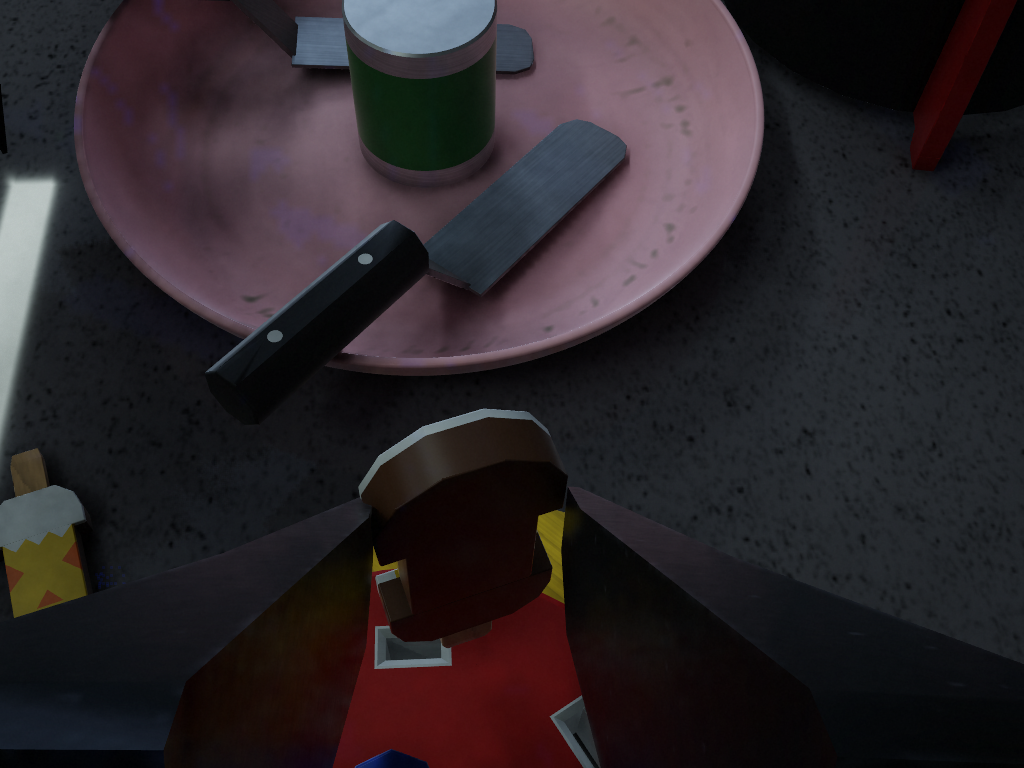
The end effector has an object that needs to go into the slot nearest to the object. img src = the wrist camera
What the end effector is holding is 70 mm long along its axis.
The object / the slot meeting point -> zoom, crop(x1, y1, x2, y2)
crop(320, 468, 620, 768)
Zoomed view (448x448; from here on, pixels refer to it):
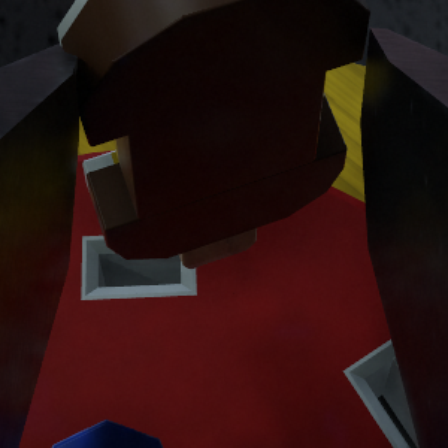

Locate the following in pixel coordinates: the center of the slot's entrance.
[138, 265]

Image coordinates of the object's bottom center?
[216, 254]

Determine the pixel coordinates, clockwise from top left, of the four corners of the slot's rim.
[90, 244], [186, 240], [187, 286], [90, 291]

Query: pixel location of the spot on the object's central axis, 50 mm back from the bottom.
[215, 70]

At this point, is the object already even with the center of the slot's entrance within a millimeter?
No

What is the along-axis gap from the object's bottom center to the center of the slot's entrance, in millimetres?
9 mm

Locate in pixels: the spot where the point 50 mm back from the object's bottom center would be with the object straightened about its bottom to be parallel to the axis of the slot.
[210, 75]

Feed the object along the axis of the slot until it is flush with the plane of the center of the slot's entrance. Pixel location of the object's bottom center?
[217, 279]

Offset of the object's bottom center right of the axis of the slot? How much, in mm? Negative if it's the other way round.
9

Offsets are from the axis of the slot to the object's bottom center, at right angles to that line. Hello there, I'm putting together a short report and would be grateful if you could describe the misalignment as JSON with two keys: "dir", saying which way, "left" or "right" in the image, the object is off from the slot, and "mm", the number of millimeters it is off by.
{"dir": "right", "mm": 9}

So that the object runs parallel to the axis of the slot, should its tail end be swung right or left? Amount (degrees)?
Left, 1°

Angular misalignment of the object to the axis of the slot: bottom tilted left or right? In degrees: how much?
Left, 1°

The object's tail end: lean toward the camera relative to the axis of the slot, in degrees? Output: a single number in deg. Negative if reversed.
-1

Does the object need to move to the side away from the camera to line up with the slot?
Yes

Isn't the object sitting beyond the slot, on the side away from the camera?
No

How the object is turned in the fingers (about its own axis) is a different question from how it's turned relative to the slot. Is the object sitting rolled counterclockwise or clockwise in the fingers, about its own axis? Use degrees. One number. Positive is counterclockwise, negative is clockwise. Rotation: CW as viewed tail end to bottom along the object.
20

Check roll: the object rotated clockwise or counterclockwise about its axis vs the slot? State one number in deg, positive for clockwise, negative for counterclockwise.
-17

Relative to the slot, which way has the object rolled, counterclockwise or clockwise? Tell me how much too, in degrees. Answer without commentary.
Counterclockwise, 17°

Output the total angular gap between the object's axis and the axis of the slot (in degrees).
1°
